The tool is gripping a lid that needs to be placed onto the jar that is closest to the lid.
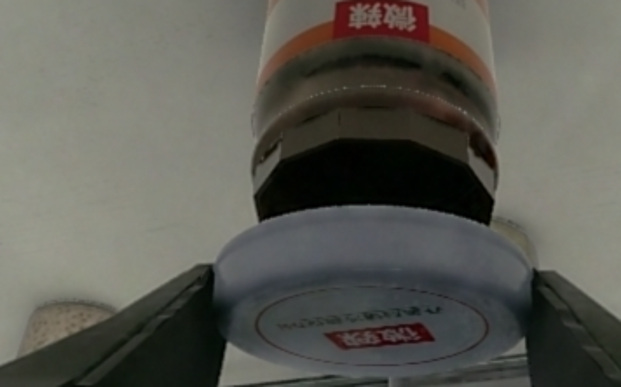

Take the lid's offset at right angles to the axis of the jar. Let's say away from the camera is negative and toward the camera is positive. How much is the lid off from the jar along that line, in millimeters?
+12 mm
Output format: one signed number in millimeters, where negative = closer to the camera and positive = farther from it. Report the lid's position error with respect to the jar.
-12
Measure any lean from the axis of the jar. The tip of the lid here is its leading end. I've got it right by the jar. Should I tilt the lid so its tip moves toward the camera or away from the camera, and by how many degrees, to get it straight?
Tip away from the camera, 8°
